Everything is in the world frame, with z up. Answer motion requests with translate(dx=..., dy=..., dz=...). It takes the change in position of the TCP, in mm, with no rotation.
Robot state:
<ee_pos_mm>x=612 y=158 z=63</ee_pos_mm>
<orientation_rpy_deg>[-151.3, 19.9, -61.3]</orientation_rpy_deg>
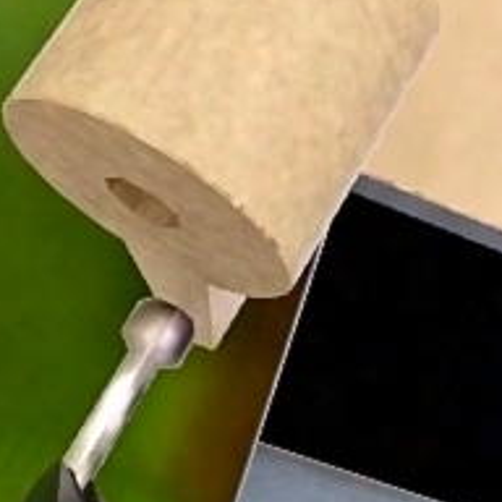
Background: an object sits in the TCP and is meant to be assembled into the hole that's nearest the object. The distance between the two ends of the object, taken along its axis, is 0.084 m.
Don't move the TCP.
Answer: translate(dx=0, dy=0, dz=0)
